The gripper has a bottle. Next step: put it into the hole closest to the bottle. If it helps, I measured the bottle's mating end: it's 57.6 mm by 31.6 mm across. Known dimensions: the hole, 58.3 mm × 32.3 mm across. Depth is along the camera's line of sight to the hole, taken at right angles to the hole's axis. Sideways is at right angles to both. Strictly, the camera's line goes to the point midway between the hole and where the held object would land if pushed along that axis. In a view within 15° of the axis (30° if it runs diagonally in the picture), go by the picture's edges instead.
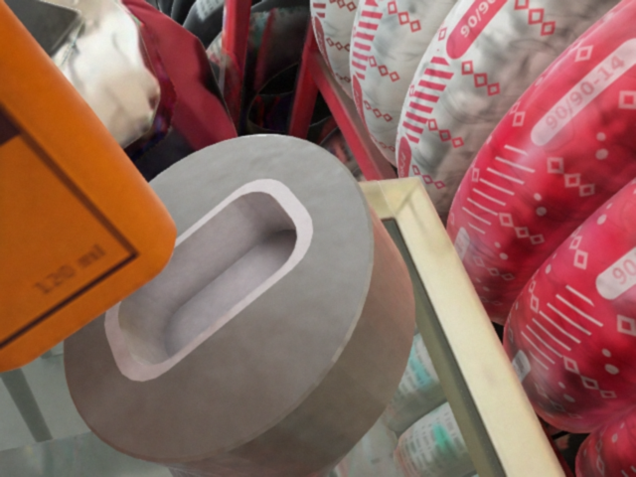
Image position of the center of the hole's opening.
(204, 273)
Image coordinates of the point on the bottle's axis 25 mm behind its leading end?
(11, 223)
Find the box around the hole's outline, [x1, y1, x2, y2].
[117, 191, 296, 364]
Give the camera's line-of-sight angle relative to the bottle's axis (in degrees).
55°
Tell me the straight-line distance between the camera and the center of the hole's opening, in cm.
16.1 cm
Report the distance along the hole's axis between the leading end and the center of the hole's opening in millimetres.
22.7 mm
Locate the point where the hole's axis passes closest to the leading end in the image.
(153, 233)
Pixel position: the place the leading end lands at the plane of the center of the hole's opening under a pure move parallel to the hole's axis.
(140, 321)
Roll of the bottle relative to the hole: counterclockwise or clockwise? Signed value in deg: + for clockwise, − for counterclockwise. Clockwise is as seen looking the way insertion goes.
-1
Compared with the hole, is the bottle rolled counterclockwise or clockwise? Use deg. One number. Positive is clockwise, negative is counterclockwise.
-1
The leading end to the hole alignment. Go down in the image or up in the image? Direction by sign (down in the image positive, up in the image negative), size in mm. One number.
-20.8
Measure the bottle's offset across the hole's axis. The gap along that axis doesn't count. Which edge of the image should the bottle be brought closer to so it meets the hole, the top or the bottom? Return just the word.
top
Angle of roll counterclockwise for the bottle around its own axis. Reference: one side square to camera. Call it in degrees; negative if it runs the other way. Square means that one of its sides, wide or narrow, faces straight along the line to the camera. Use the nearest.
-18
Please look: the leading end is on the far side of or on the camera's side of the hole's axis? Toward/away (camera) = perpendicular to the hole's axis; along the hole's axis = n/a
Far side
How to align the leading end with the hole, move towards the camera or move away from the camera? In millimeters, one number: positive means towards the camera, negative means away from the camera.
+9.4
